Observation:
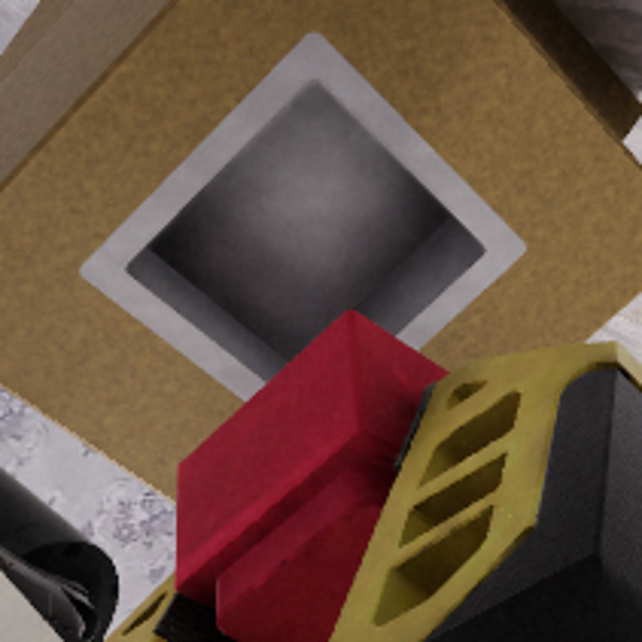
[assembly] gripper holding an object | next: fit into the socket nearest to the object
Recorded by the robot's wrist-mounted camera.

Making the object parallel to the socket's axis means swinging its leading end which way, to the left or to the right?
Left
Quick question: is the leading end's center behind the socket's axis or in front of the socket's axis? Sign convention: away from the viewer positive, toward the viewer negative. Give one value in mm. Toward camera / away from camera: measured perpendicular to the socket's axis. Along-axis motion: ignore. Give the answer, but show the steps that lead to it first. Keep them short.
Leading end at (361,451), socket at (310,259)
Gap along the axis ≈ 34.7 mm
Pushed straight in, it lands at (311,313)
Its miss has a component of 50.5 px away from the viewer
Scale that way ≈ 6.48 px/mm
Offset = 50.5 / 6.48 = 7.8 mm
So: 7.8
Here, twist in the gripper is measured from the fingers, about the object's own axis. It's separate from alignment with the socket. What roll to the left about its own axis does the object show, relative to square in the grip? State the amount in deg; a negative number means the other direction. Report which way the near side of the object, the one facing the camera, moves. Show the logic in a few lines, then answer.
Across its leading end, its midline runs from (277,521) to (453,374)
Square in the fingers, that would run from (267,514) to (463,381)
So it's rolled about 6° to the left
So: 6
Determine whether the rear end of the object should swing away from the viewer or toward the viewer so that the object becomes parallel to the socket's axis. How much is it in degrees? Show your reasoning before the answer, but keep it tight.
Leading end at (361,451)
10 mm back along its center line: (367,512)
If it were straight, that would be at (378,499)
The difference has a component of 10.1 px away from the viewer
At about 6.85 px/mm, that's 10.1 / 6.85 = 1.5 mm
Its rear end leans asin(1.5 / 10) = 9° that way, so its leading end points toward the viewer
So: Toward, 9°
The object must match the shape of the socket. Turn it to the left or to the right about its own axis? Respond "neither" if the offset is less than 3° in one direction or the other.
Right
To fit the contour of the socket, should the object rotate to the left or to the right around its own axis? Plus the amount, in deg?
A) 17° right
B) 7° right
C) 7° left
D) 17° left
B
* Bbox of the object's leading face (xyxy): [174, 305, 546, 569]
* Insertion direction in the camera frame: [-0.23, -0.59, 0.77]
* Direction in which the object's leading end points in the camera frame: [-0.10, -0.75, 0.66]
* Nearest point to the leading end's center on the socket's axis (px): (361,393)
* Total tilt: 13°
